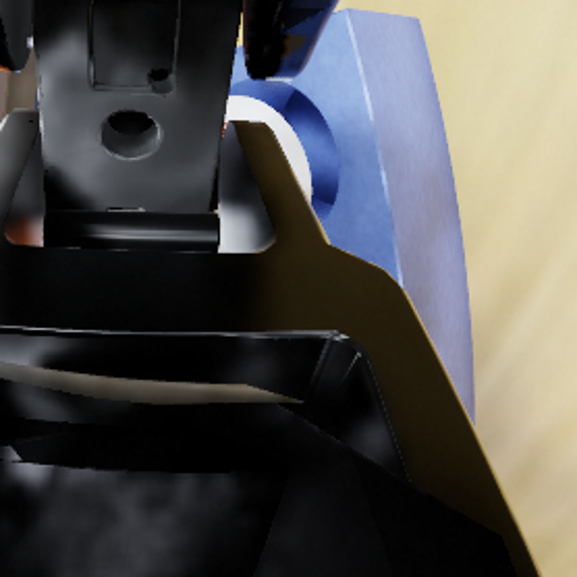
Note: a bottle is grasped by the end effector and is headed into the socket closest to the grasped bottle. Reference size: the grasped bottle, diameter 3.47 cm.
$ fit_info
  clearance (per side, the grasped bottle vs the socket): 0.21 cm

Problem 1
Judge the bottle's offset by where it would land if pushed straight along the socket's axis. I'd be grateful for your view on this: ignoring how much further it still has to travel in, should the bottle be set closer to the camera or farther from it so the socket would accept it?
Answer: farther
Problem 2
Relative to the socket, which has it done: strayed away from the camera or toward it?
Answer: toward
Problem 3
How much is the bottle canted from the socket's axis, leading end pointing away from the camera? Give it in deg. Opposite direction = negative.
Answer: -4
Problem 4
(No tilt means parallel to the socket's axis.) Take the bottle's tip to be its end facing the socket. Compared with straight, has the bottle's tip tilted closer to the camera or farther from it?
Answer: Closer to the camera.
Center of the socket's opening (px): [263, 163]
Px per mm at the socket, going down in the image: 4.4
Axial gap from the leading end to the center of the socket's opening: 10 mm
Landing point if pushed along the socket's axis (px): [271, 169]
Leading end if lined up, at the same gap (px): [236, 171]
